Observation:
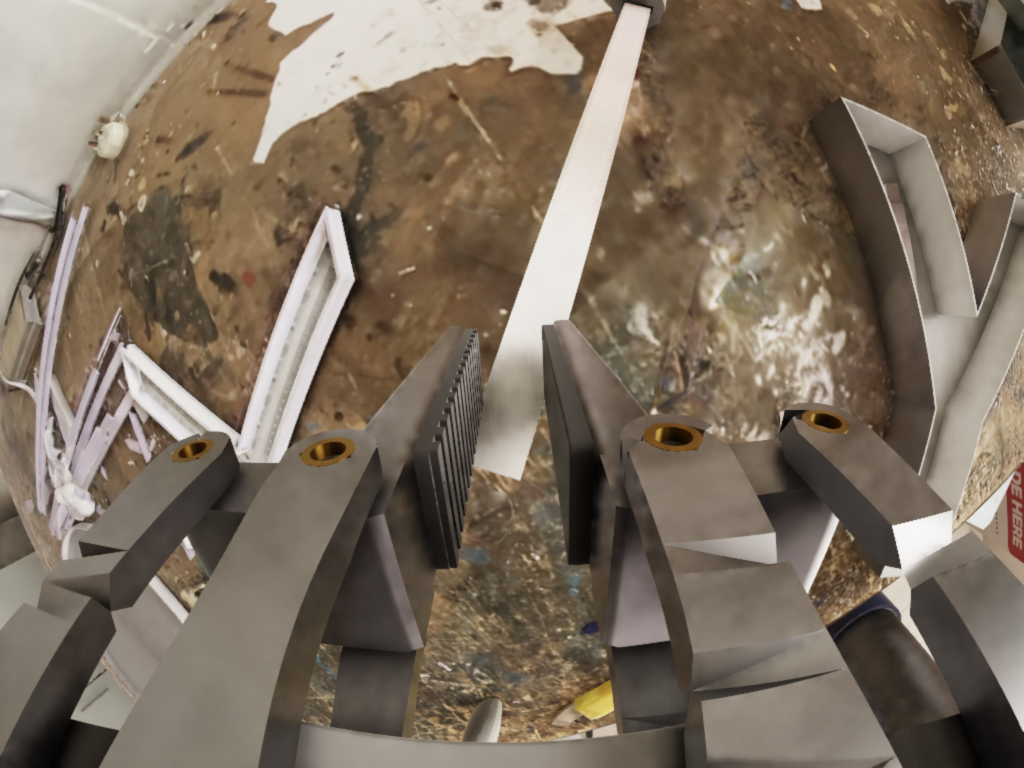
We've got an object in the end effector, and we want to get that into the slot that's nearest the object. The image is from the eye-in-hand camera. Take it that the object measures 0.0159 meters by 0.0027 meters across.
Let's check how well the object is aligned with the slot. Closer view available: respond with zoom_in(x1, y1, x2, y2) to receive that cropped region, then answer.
zoom_in(590, 0, 690, 100)
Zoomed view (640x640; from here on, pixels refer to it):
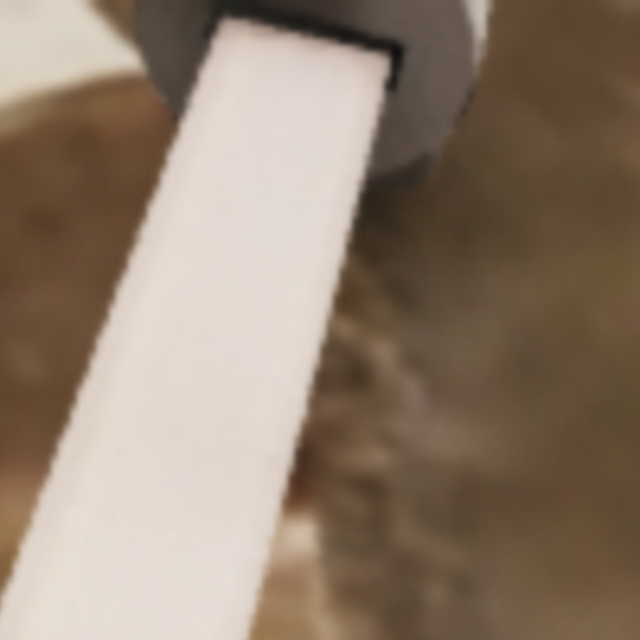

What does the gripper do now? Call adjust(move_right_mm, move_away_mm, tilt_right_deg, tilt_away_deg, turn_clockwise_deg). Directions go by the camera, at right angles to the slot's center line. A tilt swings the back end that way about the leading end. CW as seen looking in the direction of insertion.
adjust(-0.2, 0.0, 0, -1, 2)
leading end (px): [304, 47]
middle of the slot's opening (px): [304, 40]
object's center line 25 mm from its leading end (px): [275, 140]
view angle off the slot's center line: 21.3 degrees
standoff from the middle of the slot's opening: 2 mm
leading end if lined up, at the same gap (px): [302, 47]
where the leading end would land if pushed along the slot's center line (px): [306, 40]
